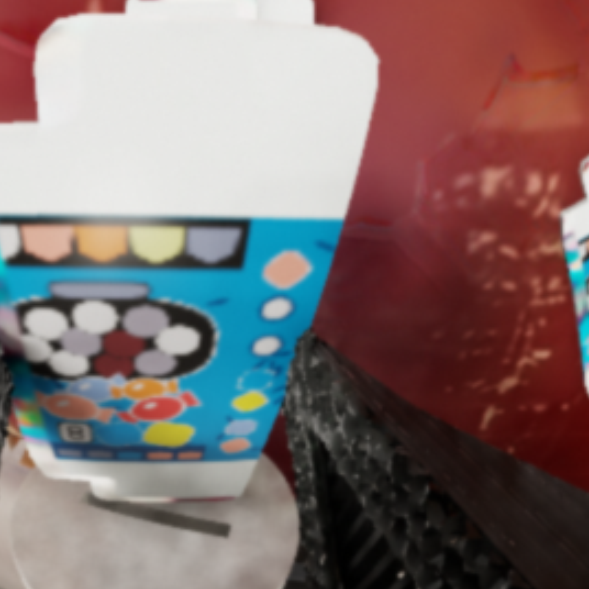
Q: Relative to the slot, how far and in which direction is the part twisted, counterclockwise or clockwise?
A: It's twisted 18° counterclockwise.
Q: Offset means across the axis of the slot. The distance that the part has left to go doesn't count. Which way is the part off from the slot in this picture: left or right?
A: right
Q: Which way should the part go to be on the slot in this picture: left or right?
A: left
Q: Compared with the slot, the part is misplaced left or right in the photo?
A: Right
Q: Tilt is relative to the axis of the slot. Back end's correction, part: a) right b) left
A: b
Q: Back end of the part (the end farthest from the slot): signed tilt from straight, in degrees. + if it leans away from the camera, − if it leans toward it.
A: -12°
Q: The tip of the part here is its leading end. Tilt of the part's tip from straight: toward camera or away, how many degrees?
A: Away, 12°
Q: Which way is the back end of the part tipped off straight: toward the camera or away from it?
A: The back end is tipped toward the camera.
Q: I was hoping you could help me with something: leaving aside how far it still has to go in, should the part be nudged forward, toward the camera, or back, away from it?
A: forward
